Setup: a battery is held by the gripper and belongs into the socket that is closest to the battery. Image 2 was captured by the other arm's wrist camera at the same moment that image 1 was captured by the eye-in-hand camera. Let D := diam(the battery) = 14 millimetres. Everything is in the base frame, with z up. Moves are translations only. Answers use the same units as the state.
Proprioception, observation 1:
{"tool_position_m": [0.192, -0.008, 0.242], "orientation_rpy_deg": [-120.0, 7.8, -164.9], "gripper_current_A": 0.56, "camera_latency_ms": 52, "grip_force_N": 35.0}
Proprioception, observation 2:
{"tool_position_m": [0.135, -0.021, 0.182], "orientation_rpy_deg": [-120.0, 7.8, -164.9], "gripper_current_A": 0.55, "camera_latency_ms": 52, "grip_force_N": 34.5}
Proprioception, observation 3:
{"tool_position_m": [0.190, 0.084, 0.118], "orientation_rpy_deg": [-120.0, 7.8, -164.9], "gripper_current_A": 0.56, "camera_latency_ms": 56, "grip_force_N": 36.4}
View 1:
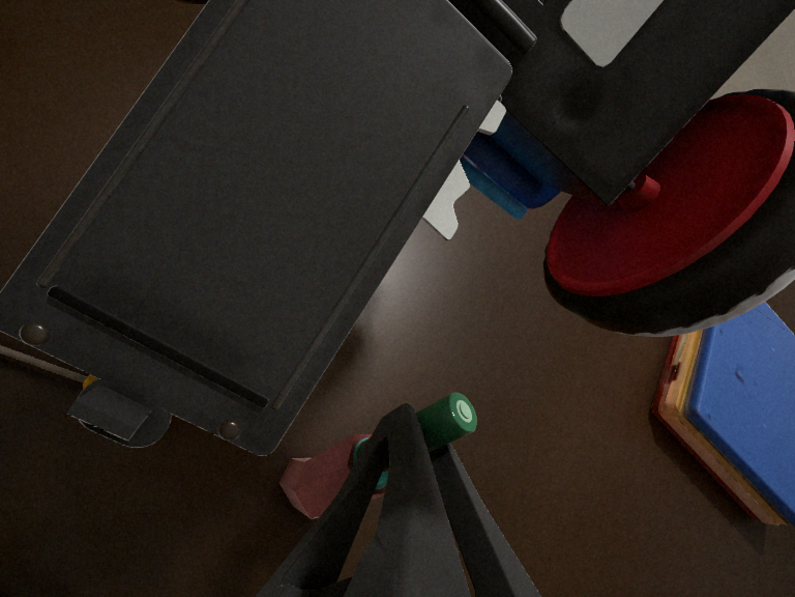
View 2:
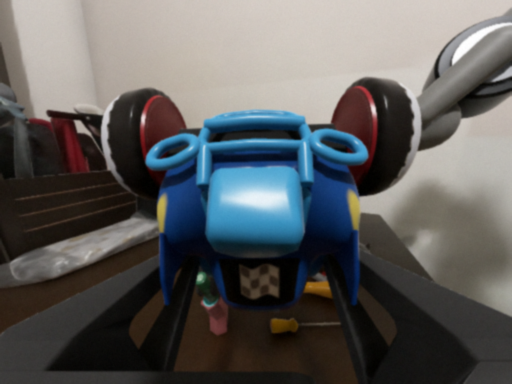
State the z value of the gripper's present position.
0.118 m

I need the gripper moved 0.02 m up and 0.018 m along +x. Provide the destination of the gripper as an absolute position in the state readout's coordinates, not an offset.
[0.208, 0.084, 0.138]
